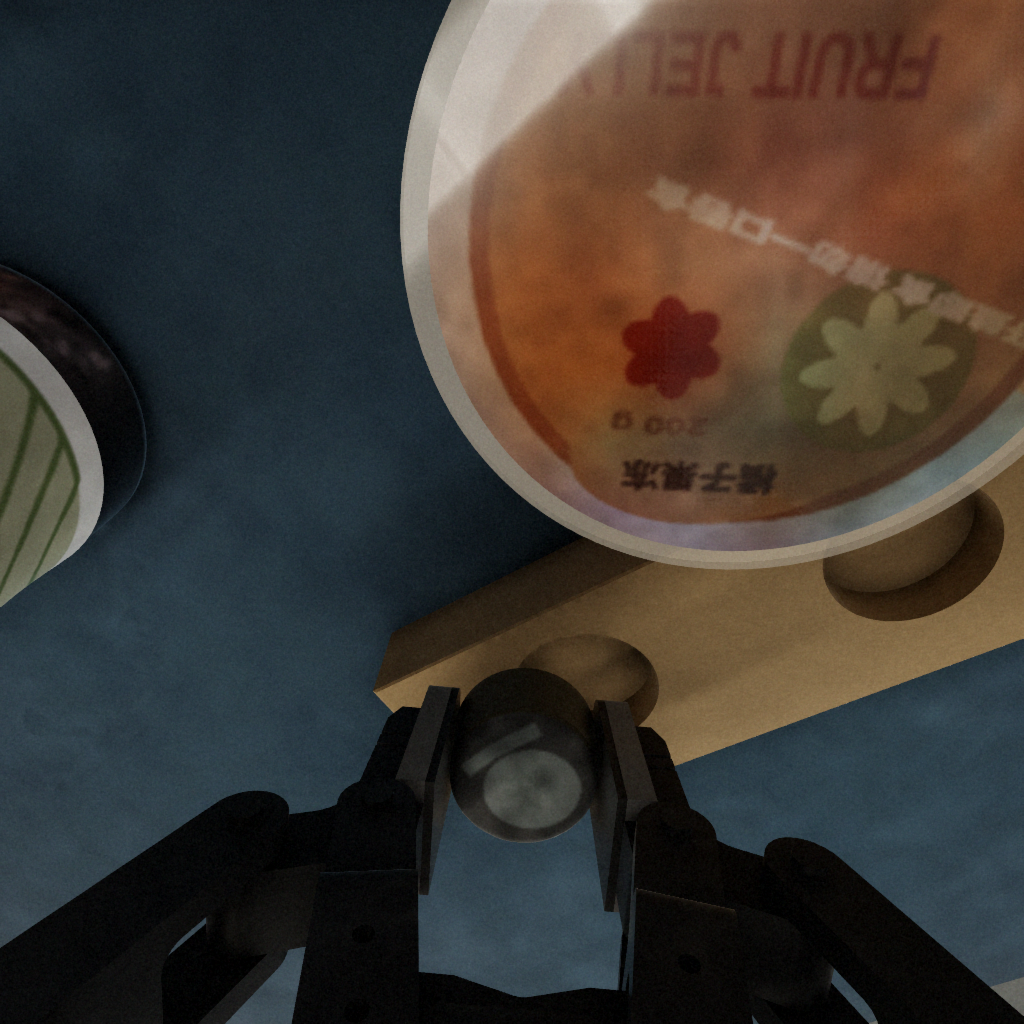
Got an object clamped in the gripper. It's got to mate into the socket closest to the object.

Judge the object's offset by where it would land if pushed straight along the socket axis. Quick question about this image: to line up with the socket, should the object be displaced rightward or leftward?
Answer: It should be displaced rightward.

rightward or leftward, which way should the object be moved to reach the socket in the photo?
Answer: rightward

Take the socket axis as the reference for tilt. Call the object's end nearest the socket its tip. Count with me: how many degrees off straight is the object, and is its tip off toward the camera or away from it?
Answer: 17 degrees, away from the camera.

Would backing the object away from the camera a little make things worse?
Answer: No

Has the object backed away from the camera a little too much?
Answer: No

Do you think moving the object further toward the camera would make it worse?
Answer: Yes
